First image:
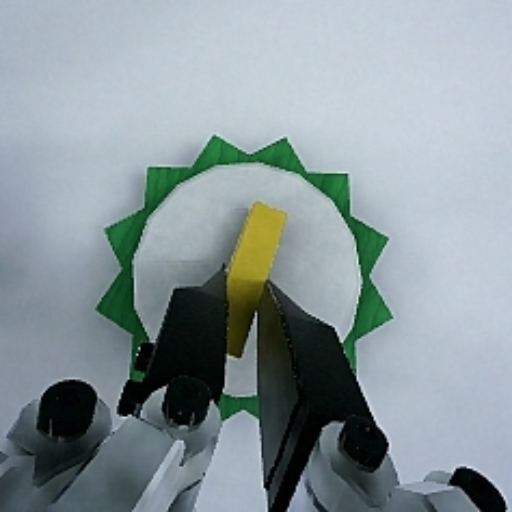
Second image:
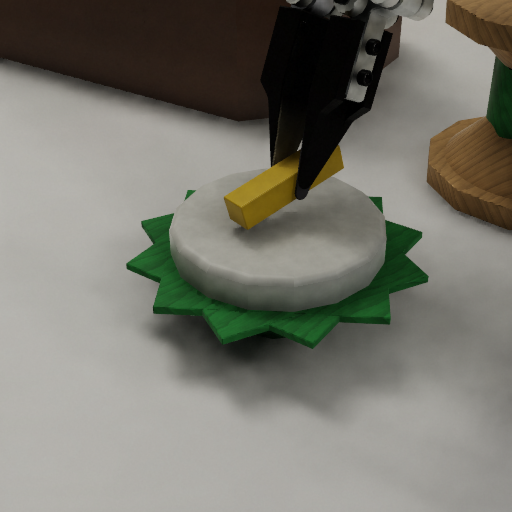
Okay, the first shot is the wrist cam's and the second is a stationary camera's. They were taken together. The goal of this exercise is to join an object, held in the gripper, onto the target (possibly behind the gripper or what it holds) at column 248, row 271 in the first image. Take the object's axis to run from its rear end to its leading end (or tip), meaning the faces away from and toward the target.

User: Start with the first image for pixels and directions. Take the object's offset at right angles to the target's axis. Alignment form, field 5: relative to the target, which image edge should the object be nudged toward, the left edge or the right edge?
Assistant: Right edge

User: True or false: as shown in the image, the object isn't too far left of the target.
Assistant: False

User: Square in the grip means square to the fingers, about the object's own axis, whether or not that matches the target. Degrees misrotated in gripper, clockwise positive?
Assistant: +8°

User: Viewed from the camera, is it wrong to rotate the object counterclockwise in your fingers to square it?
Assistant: No

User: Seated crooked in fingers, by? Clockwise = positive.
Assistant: +8°

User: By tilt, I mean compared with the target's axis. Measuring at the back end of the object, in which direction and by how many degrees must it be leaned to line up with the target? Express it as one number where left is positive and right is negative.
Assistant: +9°

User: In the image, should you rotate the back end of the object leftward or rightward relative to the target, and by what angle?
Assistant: Leftward, 9°

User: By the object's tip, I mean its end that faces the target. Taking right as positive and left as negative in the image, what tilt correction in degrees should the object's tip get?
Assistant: 9°

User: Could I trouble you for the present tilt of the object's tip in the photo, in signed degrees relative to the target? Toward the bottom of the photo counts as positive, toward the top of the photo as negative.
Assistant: +11°

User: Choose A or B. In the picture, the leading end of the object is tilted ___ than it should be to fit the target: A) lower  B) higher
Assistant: A

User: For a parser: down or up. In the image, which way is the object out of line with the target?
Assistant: down

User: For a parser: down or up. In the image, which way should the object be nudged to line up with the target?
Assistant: up
